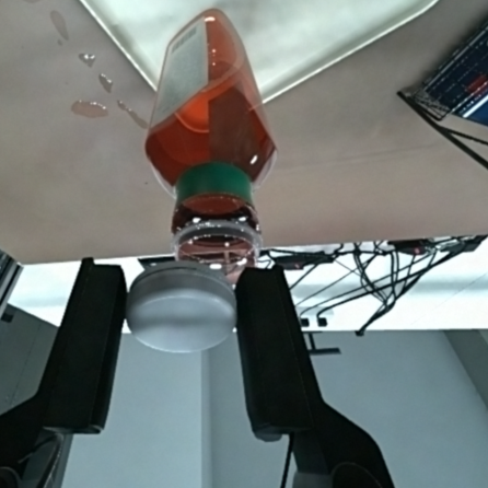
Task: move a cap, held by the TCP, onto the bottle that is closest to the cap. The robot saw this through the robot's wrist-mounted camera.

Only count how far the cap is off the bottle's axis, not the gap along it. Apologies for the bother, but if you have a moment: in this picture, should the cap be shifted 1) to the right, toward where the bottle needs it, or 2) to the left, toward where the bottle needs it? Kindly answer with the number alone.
1
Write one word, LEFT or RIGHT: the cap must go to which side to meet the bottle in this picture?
RIGHT
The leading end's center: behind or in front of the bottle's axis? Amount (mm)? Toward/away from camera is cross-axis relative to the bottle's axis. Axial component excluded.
In front, 5 mm
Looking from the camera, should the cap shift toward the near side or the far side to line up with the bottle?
Far side
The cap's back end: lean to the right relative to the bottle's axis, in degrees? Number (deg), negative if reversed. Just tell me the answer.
+3
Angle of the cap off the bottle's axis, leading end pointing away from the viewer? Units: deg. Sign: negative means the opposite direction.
+15
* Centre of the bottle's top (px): x=216, y=278
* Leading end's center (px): x=181, y=296
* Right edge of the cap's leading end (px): x=233, y=295
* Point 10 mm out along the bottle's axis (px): x=217, y=303
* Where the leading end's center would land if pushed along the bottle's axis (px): x=182, y=272
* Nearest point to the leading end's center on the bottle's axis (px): x=217, y=302
